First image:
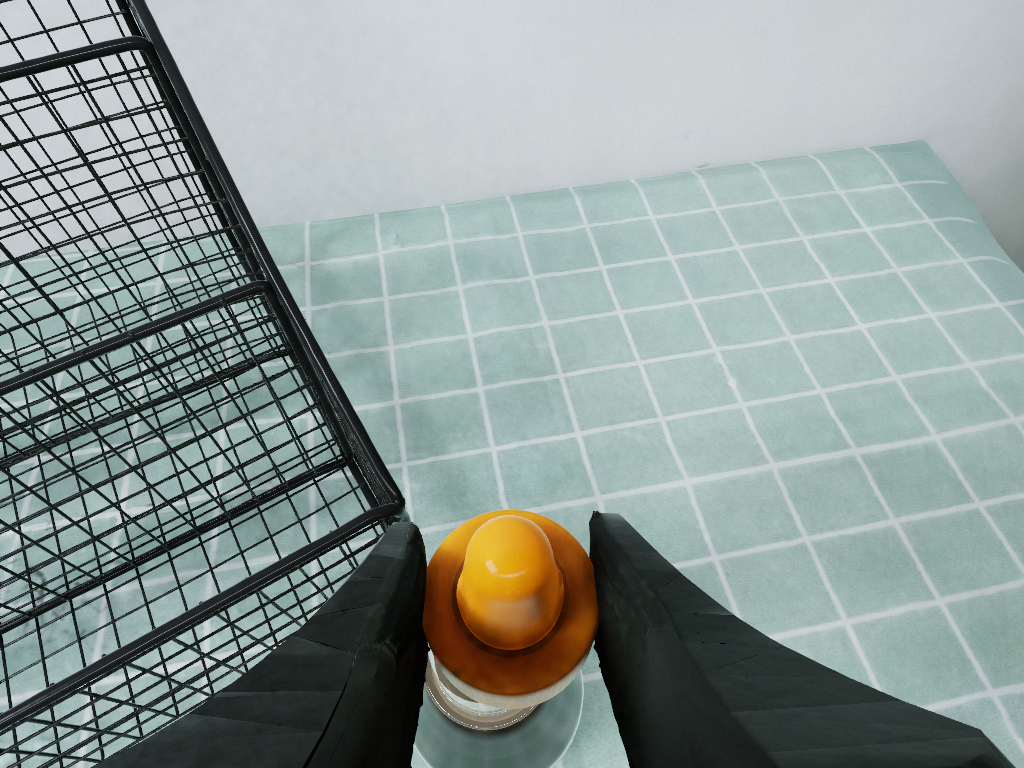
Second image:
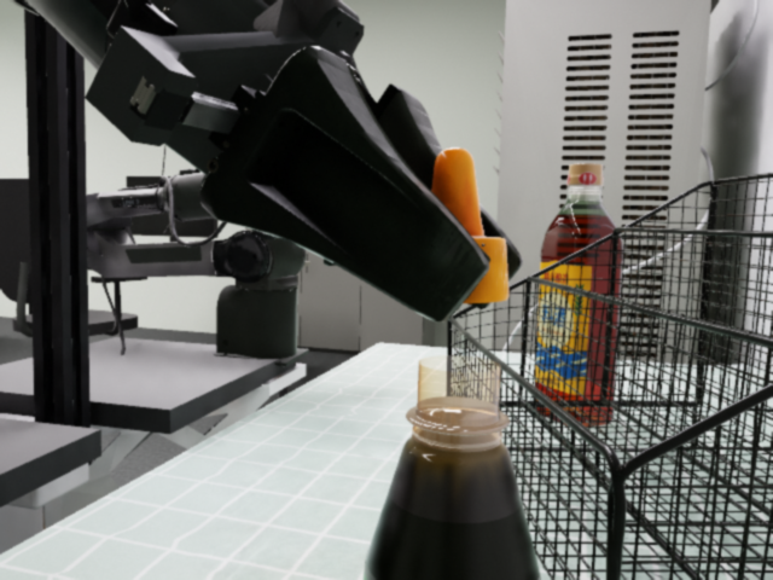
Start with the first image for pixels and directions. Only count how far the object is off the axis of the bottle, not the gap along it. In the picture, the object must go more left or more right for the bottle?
More left

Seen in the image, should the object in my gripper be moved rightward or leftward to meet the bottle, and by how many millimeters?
Leftward, 5.4 mm

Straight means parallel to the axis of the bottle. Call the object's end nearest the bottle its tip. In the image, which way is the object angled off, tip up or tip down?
Tip up

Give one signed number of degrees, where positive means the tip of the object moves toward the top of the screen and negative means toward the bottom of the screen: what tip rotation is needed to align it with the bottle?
-2.9
